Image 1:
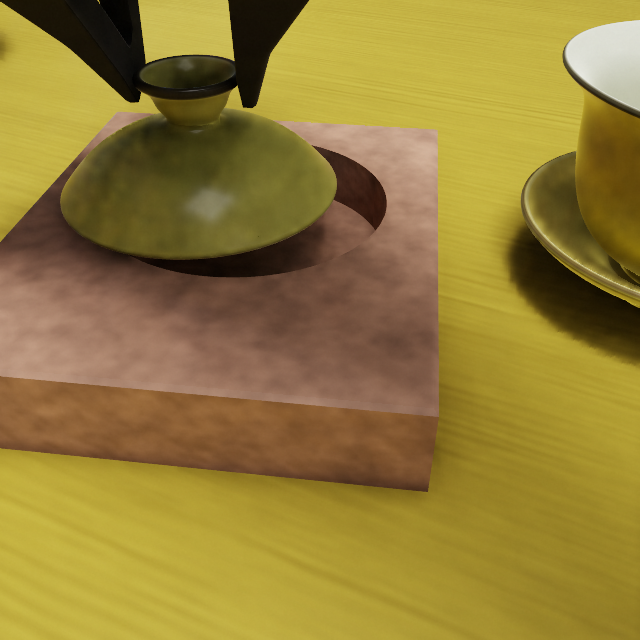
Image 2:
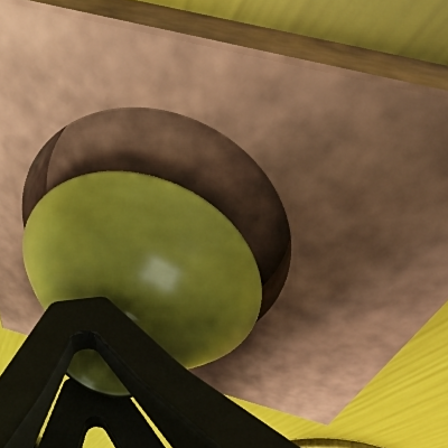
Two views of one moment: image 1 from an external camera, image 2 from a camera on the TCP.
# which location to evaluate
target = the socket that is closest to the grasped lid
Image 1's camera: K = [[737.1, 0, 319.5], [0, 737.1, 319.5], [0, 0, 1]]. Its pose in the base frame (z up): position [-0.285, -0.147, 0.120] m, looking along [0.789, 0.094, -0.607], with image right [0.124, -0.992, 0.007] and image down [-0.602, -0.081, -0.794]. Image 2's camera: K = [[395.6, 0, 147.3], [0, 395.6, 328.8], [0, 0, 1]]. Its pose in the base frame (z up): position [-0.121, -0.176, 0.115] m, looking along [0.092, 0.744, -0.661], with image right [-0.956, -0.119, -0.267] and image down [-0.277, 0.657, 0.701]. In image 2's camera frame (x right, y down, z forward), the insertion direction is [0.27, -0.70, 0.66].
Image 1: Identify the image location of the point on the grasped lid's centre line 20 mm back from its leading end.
(193,120)
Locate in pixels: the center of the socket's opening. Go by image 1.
(244,197)
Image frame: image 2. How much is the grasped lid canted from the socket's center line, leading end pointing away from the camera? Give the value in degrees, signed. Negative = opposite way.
-0.9
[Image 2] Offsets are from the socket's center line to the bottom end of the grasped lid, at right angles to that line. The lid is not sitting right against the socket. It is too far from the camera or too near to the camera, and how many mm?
Too far from the camera, by 13 mm.
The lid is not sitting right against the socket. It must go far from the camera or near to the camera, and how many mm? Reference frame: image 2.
Near to the camera, by 13 mm.
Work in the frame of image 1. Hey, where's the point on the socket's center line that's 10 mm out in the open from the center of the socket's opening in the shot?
(242,164)
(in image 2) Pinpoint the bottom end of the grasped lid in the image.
(137,287)
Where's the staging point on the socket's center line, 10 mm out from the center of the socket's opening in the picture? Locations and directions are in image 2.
(138,276)
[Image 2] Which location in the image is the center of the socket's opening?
(147,255)
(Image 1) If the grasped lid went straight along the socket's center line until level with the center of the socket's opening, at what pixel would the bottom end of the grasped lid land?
(202,191)
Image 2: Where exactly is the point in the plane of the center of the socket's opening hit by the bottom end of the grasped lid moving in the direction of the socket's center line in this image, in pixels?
(138,285)
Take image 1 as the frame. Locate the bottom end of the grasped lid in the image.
(201,188)
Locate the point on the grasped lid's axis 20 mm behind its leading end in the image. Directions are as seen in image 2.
(117,332)
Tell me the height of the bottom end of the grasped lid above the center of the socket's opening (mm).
1
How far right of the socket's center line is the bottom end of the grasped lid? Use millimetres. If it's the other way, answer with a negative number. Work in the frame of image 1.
-12
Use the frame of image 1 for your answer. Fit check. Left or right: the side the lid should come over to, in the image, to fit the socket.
Right
